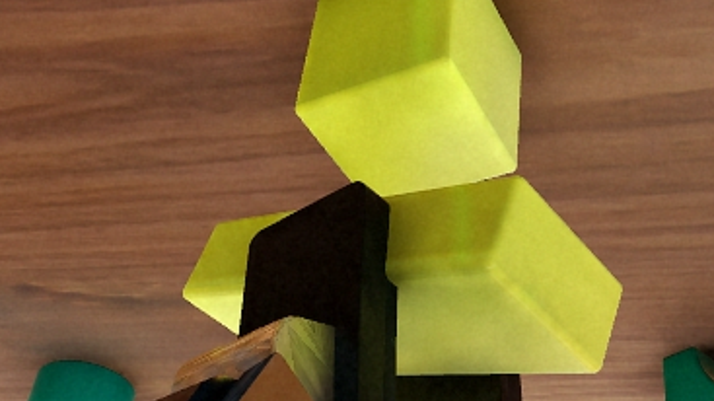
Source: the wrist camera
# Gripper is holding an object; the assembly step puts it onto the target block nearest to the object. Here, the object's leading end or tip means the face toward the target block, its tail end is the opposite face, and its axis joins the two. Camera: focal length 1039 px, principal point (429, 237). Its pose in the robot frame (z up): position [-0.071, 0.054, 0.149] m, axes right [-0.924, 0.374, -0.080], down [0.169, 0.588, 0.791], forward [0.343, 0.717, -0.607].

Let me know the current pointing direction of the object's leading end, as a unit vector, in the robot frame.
[-0.24, -0.06, -0.97]

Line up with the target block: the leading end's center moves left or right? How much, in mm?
2 mm left

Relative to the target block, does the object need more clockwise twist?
Yes.

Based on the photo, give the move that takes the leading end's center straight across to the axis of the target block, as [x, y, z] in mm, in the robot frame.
[3.0, 1.2, 0.0]

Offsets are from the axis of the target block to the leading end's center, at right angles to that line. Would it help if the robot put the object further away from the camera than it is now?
Yes

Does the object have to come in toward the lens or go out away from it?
out

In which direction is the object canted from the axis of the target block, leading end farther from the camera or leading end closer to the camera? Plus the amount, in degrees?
10° closer

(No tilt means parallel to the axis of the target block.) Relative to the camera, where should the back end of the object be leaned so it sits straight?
Toward the camera

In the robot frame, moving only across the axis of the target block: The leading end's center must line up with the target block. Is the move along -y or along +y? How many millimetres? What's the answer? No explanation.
1 mm +y

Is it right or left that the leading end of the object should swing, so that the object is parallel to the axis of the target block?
left

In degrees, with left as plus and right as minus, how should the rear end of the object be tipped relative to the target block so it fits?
-11°

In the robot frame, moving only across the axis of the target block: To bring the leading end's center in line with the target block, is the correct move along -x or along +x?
+x
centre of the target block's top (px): (407, 143)
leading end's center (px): (408, 250)
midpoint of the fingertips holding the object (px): (390, 275)
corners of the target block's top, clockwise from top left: (288, 109), (449, 59), (521, 175), (372, 213)
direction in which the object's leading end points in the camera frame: [0.28, -0.84, 0.46]
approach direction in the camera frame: [0.08, -0.79, 0.61]
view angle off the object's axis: 64°
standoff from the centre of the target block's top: 24 mm
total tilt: 14°
